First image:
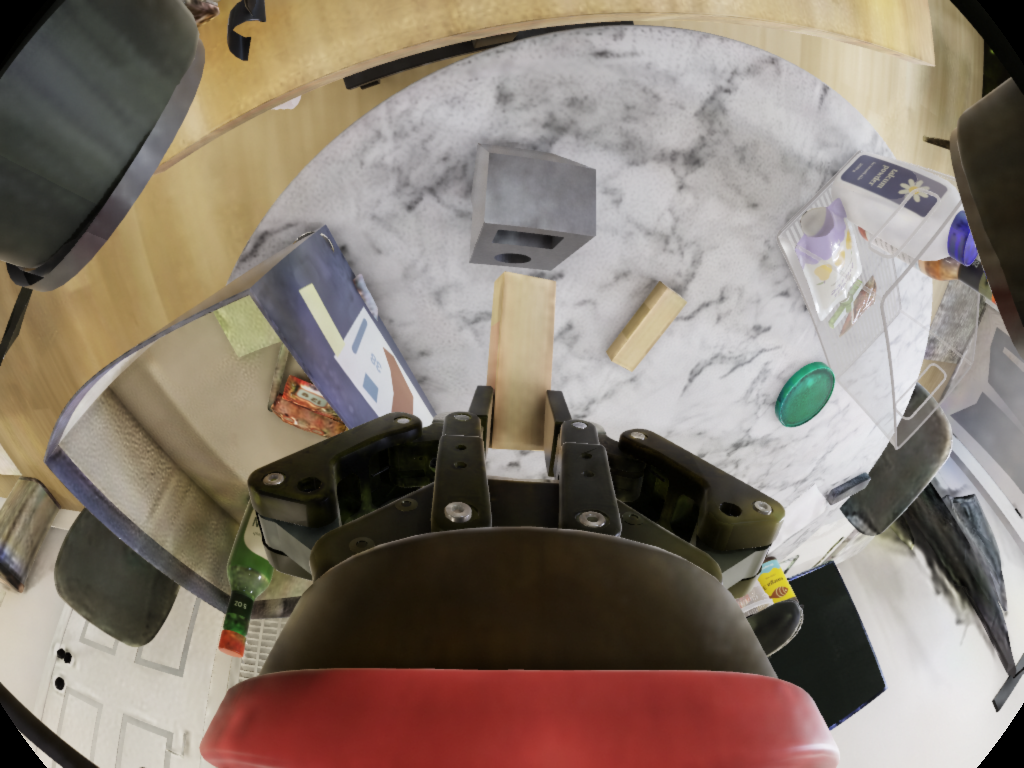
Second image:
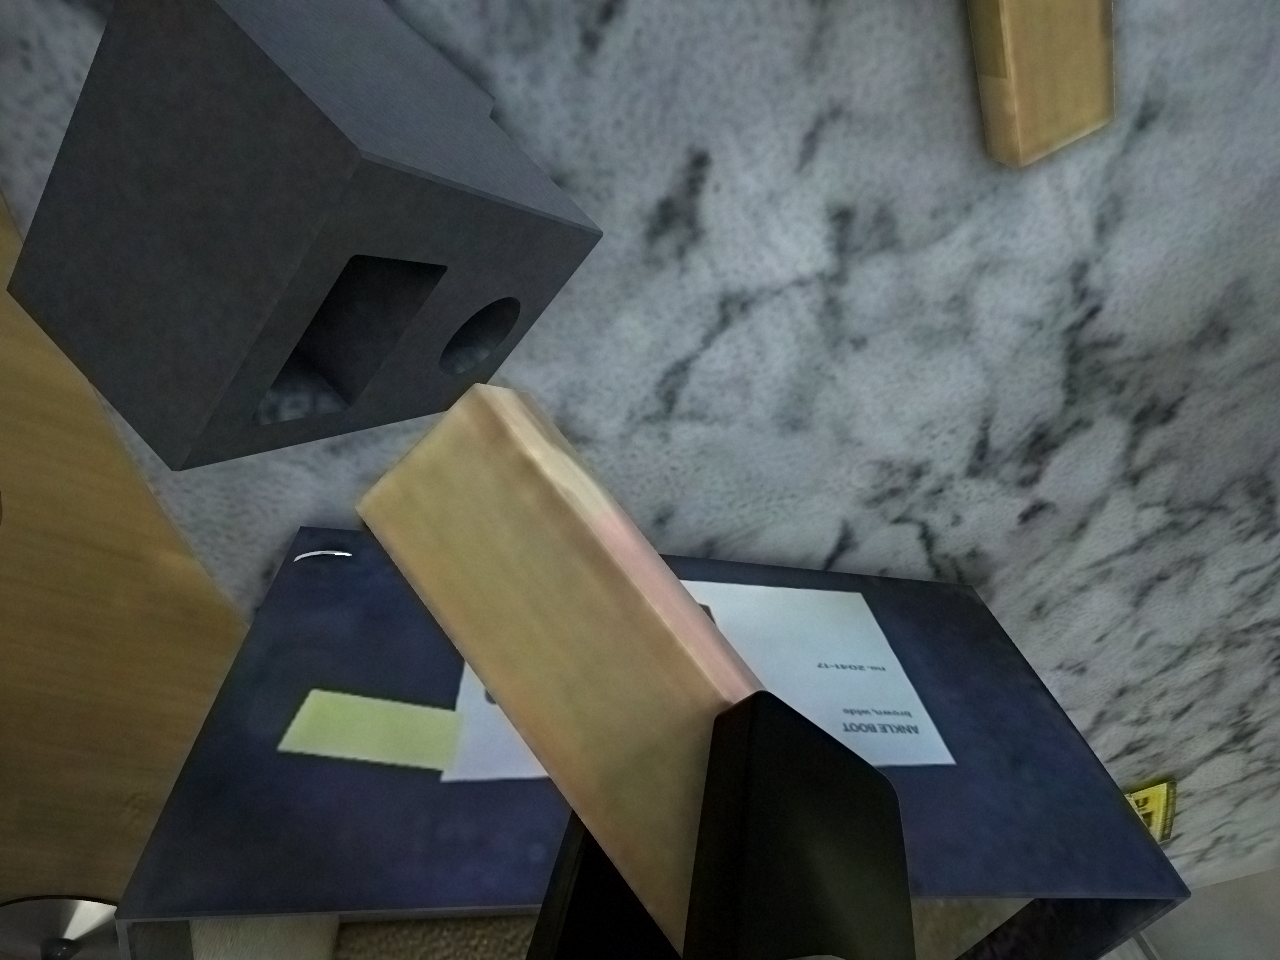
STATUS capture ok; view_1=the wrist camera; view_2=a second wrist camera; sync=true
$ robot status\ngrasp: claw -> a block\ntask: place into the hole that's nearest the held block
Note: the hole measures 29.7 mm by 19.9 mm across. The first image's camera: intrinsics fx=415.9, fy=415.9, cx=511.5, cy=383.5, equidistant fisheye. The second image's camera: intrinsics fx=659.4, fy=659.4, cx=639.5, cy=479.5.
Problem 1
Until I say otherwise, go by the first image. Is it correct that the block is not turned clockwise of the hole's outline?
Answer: No
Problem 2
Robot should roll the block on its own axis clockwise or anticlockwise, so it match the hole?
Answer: anticlockwise
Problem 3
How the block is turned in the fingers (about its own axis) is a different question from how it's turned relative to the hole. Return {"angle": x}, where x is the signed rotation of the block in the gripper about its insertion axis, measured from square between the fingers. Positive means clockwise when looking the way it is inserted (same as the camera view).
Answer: {"angle": 18}
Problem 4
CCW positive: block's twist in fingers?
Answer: -18°
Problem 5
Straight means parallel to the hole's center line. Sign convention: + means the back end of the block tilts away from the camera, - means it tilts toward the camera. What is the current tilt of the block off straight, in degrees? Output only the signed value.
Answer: -7
